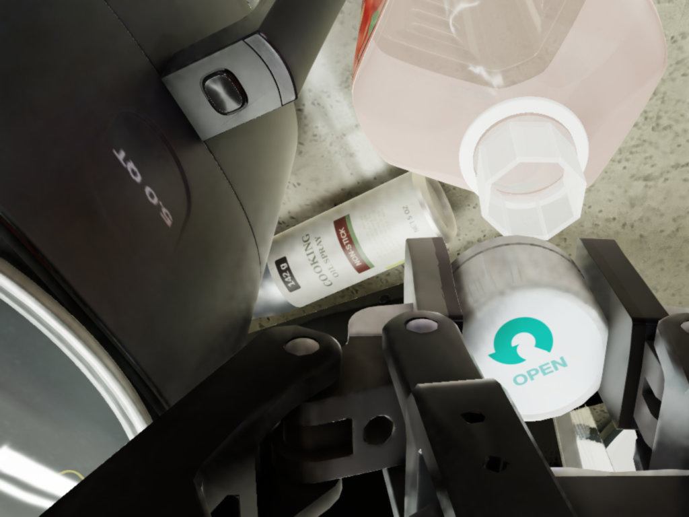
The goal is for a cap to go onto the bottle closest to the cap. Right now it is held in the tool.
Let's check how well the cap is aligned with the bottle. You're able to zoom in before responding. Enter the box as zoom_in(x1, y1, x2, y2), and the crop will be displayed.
zoom_in(310, 80, 650, 420)
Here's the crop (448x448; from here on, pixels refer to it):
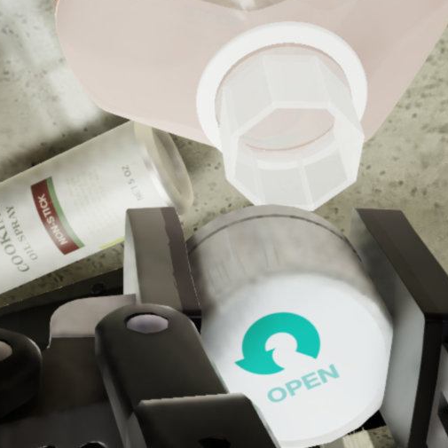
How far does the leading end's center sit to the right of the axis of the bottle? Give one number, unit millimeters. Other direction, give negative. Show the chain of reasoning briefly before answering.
Leading end at (263, 295), bottle at (294, 158)
Gap along the axis ≈ 34.1 mm
Pushed straight on, it lands at (241, 174)
Its miss has a component of 54.8 px to the left
Scale that way ≈ 5.63 px/mm
Offset = 54.8 / 5.63 = 9.7 mm
Final answer: -9.7
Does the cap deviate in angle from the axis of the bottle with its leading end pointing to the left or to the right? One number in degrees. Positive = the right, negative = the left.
-4
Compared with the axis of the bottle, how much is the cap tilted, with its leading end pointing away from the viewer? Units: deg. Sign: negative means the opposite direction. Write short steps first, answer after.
If it were straight, the cap would be seen about 41° from end-on
It's seen about 30° from end-on
Its tail end leans 41 - 30 = 11° toward the viewer, so its leading end points away from the viewer
Final answer: 11
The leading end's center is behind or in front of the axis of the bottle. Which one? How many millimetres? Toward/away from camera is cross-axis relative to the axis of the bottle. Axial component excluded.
Behind, 0.9 mm
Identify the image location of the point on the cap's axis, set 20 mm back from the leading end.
(285, 363)
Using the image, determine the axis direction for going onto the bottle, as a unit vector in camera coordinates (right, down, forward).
[0.05, -0.60, 0.80]
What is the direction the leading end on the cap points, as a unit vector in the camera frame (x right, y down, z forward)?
[0.03, -0.42, 0.91]
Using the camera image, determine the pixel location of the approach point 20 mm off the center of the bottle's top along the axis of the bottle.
(311, 224)
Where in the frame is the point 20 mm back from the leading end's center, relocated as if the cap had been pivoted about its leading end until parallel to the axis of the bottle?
(279, 387)
